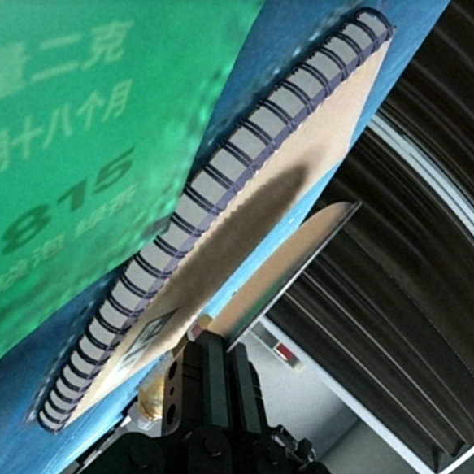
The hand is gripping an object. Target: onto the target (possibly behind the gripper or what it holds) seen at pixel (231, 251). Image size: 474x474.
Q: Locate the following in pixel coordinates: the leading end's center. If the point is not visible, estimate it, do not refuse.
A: (252, 288)
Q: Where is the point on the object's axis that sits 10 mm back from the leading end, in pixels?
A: (266, 301)
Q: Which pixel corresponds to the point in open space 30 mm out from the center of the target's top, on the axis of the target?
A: (276, 292)
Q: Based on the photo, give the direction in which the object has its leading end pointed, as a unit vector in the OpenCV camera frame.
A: [-0.74, -0.67, 0.06]
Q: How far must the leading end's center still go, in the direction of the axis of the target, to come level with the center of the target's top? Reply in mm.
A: 19.4 mm
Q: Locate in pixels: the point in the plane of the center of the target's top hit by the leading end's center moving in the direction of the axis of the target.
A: (225, 264)
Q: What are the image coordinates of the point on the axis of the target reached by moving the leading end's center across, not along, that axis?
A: (261, 278)
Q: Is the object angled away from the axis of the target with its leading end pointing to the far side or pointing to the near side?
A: far side
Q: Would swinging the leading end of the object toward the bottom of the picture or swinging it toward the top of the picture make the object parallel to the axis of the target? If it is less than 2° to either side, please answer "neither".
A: neither
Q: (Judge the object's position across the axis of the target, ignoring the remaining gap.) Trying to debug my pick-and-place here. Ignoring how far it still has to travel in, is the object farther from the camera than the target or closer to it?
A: Farther
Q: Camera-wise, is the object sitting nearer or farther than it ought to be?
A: farther
